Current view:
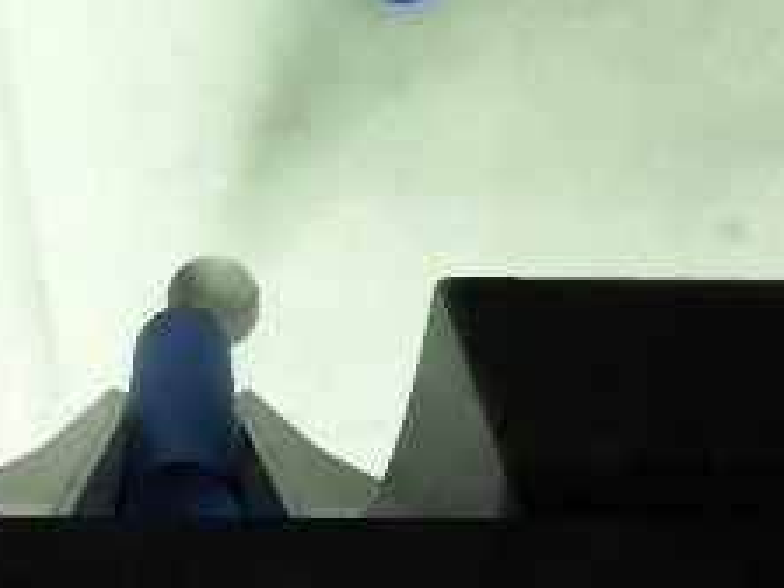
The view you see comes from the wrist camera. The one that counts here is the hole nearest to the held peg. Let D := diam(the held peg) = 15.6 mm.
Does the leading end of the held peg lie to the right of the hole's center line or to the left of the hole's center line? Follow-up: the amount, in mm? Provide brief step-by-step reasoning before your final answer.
Leading end at [182, 357], hole at [213, 302]
Gap along the axis ≈ 27.2 mm
Pushed straight in, it lands at [194, 272]
Its miss has a component of 22.8 px to the left
Scale that way ≈ 5.4 px/mm
Offset = 22.8 / 5.4 = 4.2 mm
=> left, 4.2 mm

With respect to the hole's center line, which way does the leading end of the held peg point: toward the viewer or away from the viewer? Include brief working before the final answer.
If it were straight, the held peg would be seen about 30° from end-on
It's seen about 21° from end-on
Its back end leans 30 - 21 = 9° toward the viewer, so its leading end points away from the viewer
=> away

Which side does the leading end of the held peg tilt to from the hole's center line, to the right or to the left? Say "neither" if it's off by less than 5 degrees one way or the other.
neither

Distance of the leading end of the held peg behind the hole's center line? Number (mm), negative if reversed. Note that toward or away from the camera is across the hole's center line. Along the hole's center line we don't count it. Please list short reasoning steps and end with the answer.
Leading end at [182, 357], hole at [213, 302]
Gap along the axis ≈ 27.2 mm
Pushed straight in, it lands at [194, 272]
Its miss has a component of 26.5 px toward the viewer
Scale that way ≈ 5.41 px/mm
Offset = 26.5 / 5.41 = 4.9 mm
=> -4.9

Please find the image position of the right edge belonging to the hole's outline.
[260, 309]

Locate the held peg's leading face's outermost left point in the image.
[133, 350]

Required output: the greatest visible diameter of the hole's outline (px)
95 px

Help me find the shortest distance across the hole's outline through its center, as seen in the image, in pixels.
91 px

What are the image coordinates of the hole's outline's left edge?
[167, 295]

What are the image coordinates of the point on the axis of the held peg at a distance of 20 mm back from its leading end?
[181, 416]

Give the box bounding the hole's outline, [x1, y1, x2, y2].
[167, 255, 259, 349]
